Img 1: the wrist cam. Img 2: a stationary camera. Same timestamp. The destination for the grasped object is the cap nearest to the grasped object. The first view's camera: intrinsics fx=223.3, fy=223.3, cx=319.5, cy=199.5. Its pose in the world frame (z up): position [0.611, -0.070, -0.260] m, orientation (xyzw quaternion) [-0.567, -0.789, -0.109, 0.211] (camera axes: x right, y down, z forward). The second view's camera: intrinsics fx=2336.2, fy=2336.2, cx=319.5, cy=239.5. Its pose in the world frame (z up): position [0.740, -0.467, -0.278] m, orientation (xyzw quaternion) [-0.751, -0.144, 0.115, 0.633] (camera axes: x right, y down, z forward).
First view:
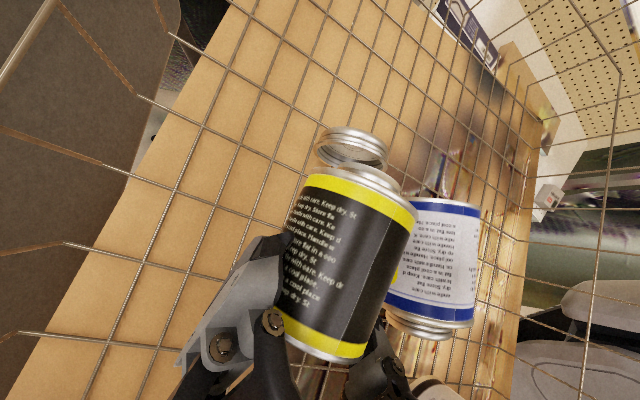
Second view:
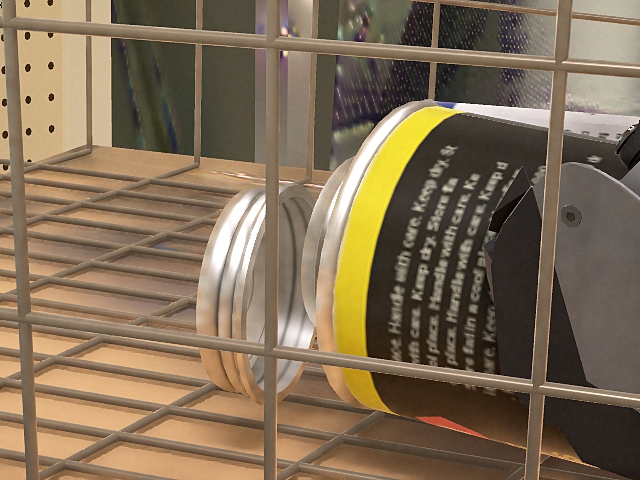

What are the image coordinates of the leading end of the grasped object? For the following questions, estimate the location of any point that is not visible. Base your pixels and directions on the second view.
[346, 243]
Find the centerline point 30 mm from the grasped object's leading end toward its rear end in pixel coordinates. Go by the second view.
[469, 272]
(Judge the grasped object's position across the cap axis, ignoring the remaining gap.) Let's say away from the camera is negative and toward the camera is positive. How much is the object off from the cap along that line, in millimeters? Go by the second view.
-7.9 mm
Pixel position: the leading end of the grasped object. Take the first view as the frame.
[368, 179]
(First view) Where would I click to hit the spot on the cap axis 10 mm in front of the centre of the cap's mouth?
[344, 175]
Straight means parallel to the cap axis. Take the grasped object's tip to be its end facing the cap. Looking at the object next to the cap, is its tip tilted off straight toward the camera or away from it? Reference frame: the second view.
Its tip is tilted off away from the camera.
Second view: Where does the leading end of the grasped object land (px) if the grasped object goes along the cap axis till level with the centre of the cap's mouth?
[305, 238]
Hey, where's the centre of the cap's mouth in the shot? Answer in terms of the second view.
[285, 295]
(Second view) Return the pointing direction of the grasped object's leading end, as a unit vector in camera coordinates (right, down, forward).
[-0.87, -0.20, 0.46]
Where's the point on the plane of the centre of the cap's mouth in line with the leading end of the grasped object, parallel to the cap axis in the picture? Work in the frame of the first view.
[372, 164]
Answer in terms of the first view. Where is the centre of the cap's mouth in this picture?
[349, 161]
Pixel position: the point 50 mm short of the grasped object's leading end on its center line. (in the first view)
[334, 255]
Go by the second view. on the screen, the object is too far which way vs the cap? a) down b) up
b
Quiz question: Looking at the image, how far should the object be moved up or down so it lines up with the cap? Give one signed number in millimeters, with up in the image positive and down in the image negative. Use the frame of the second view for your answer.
-12.9 mm
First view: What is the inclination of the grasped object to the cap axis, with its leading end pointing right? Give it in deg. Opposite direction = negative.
+8
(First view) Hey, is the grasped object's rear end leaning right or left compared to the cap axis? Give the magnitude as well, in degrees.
left, 8°
